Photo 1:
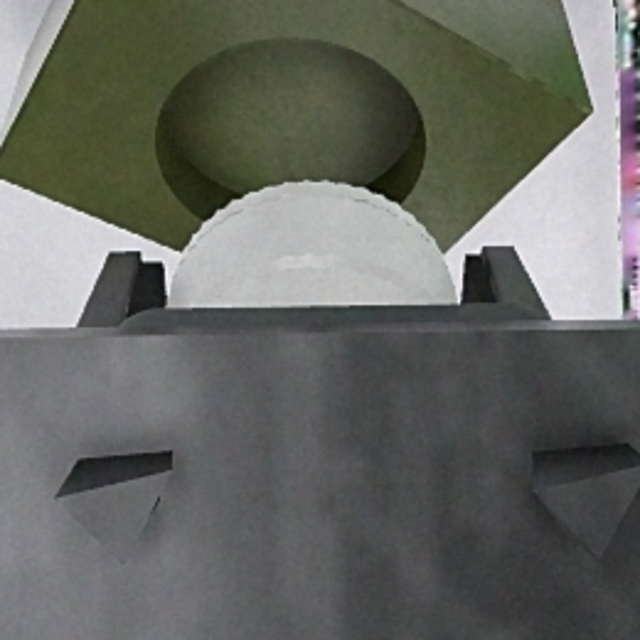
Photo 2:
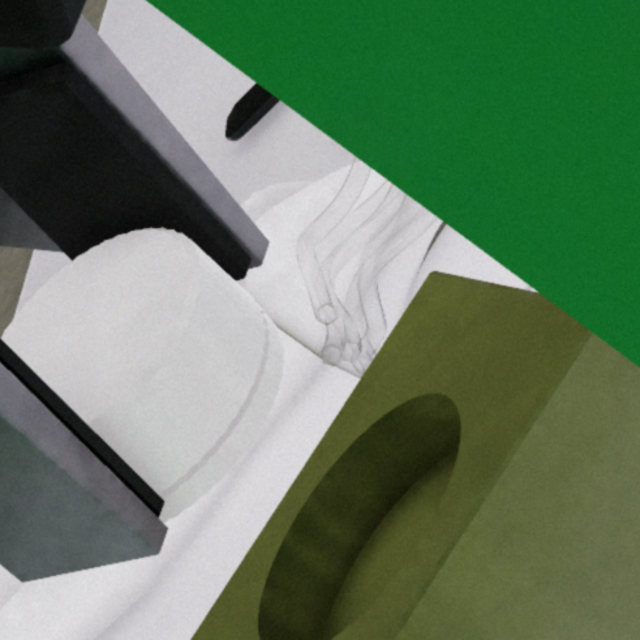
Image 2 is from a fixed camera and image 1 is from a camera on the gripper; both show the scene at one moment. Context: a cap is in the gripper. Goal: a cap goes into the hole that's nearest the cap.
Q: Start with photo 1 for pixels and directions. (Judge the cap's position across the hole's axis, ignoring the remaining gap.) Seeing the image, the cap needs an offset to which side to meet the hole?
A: The left
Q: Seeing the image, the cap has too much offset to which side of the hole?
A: The right
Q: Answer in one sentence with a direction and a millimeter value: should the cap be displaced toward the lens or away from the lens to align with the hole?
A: It should be displaced 0.7 mm toward the lens.
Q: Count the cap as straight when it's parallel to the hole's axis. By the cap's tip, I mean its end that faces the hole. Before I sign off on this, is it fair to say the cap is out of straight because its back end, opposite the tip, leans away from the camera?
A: No
